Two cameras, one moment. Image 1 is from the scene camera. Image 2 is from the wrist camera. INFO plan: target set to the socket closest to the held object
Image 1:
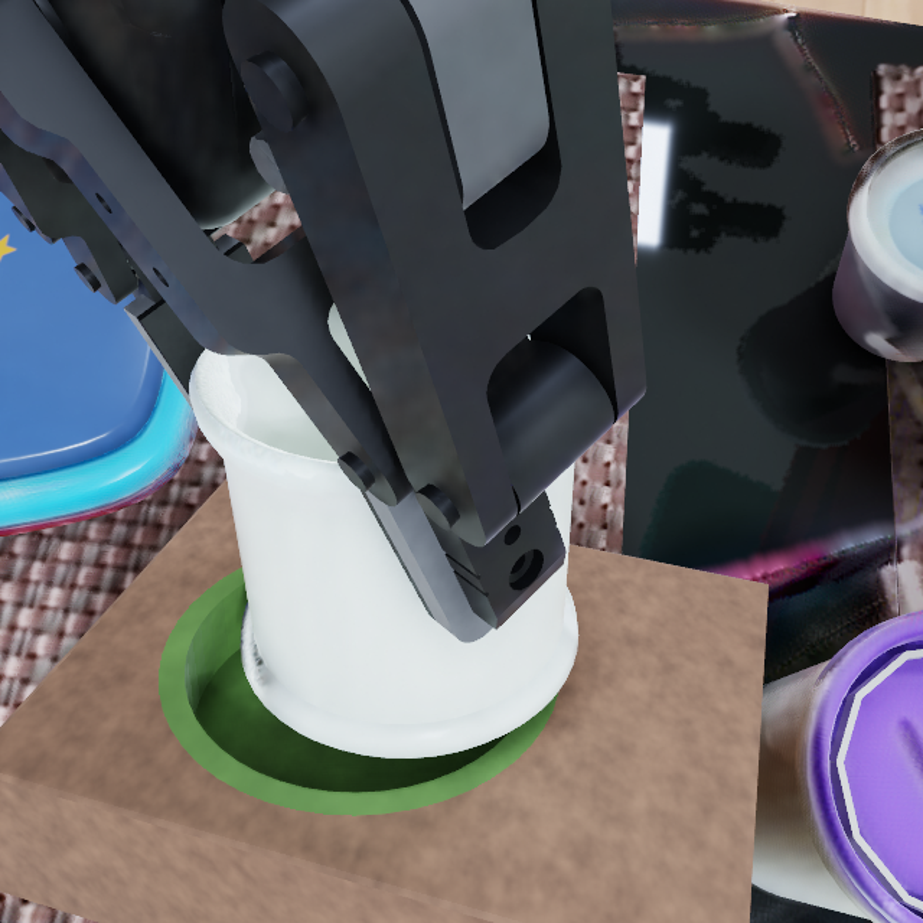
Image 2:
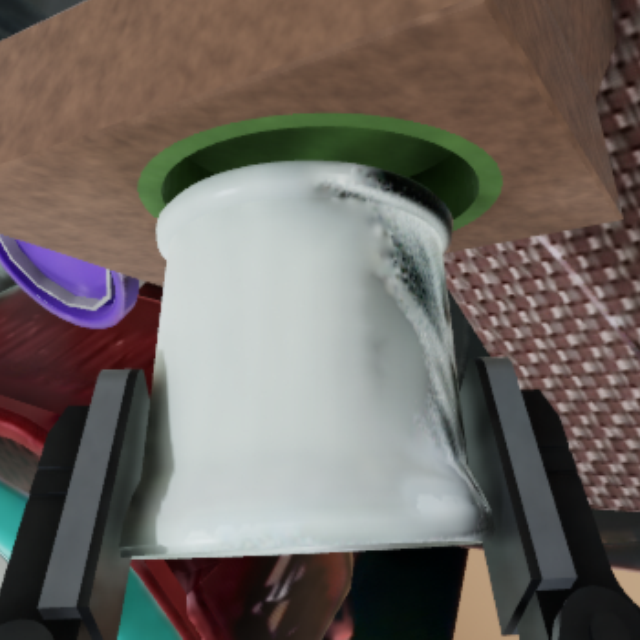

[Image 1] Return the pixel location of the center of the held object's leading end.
x=410, y=632
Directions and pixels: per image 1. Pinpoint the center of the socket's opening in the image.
x=362, y=654
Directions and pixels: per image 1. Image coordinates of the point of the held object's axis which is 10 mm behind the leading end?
x=408, y=594
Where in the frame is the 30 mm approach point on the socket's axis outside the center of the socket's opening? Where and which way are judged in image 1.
x=361, y=528
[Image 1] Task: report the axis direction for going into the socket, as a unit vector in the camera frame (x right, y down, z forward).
[-0.04, 0.85, 0.53]
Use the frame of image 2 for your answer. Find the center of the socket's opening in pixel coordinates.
x=321, y=200
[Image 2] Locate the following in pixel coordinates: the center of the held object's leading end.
x=305, y=227
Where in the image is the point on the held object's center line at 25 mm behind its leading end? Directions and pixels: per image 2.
x=306, y=341
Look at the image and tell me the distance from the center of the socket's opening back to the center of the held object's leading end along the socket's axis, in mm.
2.7
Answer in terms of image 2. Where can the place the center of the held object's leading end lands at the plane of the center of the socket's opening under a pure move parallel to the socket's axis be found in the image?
x=305, y=216
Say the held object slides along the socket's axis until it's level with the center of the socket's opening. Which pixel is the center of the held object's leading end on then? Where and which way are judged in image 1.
x=410, y=643
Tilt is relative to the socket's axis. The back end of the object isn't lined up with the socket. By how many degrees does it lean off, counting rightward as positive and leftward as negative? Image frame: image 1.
-2.9°
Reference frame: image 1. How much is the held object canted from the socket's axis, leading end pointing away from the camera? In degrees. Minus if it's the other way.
2.0
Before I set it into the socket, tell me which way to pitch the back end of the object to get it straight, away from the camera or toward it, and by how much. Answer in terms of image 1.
Away from the camera by 2.0°
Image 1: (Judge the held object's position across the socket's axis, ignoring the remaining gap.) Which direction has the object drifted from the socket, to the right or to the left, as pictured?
It has drifted to the right.
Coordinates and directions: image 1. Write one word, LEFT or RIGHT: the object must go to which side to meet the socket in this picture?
LEFT
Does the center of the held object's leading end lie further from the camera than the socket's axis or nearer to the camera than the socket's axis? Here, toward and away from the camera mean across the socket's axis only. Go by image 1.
further
